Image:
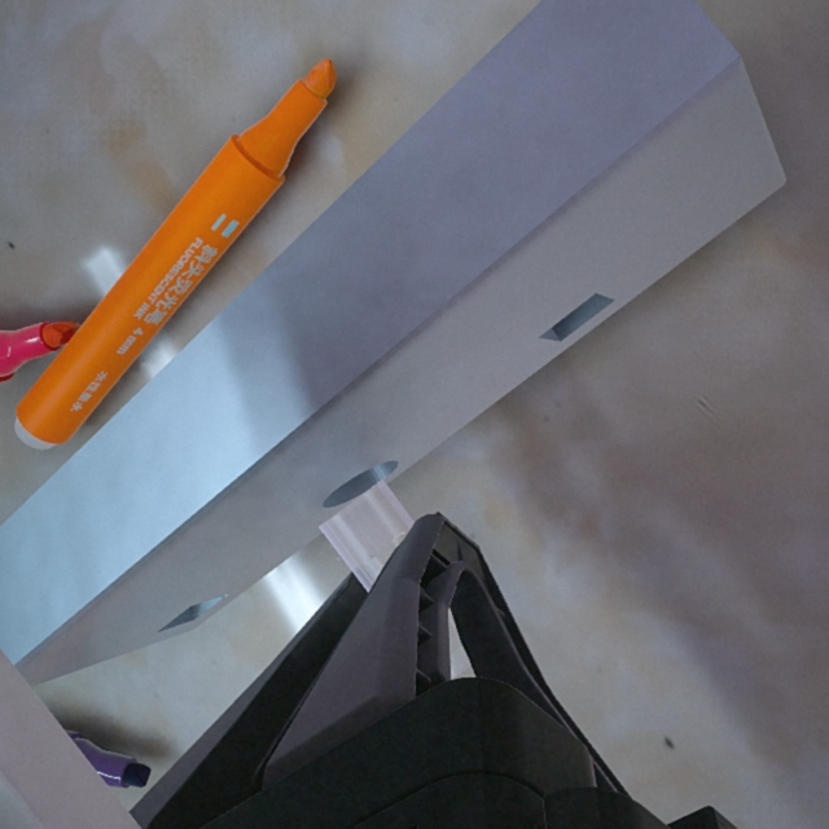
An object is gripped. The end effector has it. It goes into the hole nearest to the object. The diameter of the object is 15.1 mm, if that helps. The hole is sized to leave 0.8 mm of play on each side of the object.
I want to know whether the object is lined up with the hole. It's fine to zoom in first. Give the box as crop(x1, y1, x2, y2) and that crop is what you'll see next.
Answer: crop(190, 340, 550, 700)
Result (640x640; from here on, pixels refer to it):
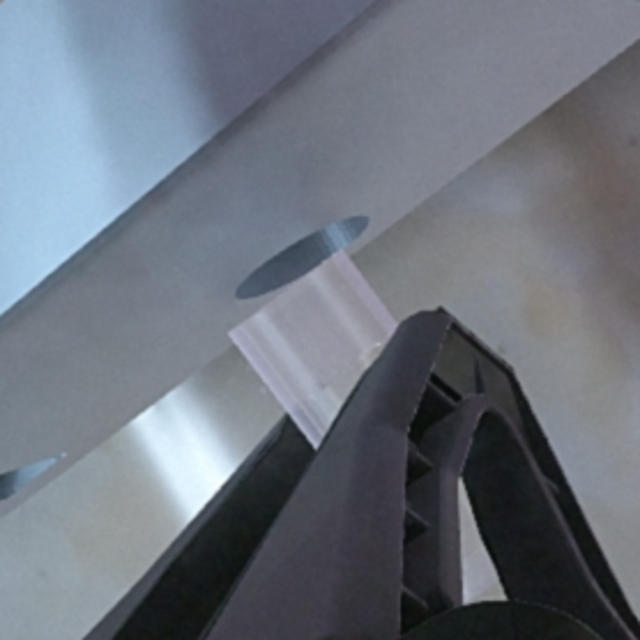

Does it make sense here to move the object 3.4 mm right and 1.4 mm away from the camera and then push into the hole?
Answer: No. Swing the object's back end 6 degrees left and 12 degrees towards the camera, pivoting on its leading end. Then make that move, and guide it straight in.
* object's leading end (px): (285, 290)
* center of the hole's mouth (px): (303, 257)
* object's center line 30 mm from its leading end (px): (452, 517)
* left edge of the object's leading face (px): (227, 333)
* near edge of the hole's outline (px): (295, 242)
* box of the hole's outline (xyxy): [234, 215, 369, 299]
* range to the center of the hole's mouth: 16.6 cm
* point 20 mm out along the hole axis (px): (396, 418)
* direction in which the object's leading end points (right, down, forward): [-0.60, -0.80, 0.03]
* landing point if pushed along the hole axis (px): (274, 271)
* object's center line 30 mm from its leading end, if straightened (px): (429, 539)
